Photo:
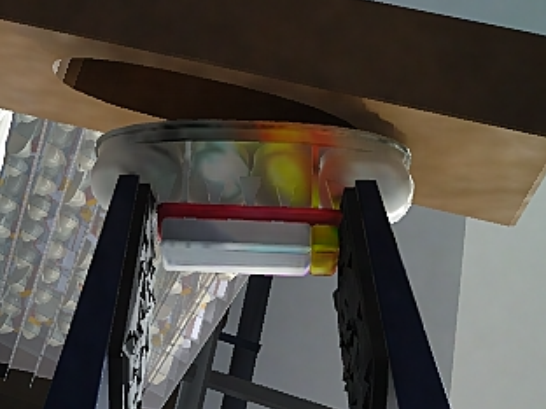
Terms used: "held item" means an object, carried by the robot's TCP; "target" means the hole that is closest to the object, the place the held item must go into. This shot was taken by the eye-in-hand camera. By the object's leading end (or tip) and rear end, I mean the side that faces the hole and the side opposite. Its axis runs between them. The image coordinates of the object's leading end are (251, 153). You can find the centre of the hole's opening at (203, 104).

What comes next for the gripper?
Tilt the object's rear end 10 degrees left and 14 degrees farther from the camera, pivoting on its leading end. Shift the object 11.6 mm left and 4.0 mm farther from the camera. Then push it straight in.
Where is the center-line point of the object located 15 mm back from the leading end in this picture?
(249, 221)
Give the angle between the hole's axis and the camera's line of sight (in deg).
66
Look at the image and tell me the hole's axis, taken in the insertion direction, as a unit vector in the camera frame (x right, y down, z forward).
[0.27, -0.87, 0.41]
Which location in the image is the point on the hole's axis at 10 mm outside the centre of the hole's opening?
(189, 149)
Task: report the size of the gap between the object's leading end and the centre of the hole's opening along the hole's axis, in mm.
8.9
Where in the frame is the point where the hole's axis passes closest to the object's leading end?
(191, 144)
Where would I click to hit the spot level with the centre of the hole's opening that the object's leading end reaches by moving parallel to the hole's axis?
(262, 112)
